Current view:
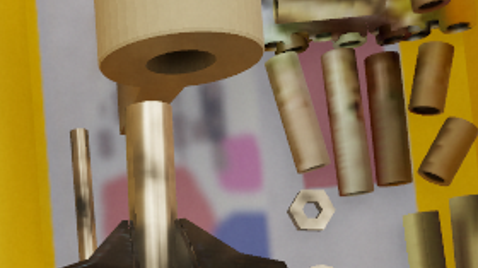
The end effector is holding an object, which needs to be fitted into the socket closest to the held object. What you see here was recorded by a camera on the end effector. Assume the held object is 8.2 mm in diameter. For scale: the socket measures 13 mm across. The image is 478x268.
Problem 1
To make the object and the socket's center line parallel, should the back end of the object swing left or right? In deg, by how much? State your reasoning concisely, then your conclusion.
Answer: Leading end at [148, 108]
20 mm back along its center line: [153, 221]
If it were straight, that would be at [155, 220]
The difference has a component of 2.4 px left
At about 5.75 px/mm, that's 2.4 / 5.75 = 0.4 mm
Its back end leans asin(0.4 / 20) = 1° that way, so its leading end points right
=> Right, 1 degree
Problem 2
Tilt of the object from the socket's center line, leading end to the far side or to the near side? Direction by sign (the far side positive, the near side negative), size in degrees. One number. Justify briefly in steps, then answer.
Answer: If it were straight, the object would be seen about 74° from end-on
It's seen about 74° from end-on
Its back end leans 74 - 74 = 0°
=> 0
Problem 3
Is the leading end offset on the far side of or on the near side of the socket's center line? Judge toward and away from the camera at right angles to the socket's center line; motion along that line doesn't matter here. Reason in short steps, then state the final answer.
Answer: Leading end at [148, 108], socket at [180, 62]
Gap along the axis ≈ 10.1 mm
Pushed straight in, it lands at [144, 52]
Its miss has a component of 13.8 px to the near side
Scale that way ≈ 1.88 px/mm
Offset = 13.8 / 1.88 = 7.3 mm
=> Near side
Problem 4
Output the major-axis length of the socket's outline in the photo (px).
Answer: 72 px
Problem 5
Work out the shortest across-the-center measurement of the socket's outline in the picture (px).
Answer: 23 px
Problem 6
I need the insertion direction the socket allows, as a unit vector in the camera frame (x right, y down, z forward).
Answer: [-0.06, -1.00, 0.07]
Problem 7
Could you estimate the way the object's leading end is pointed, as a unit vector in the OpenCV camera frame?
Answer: [-0.04, -1.00, 0.08]
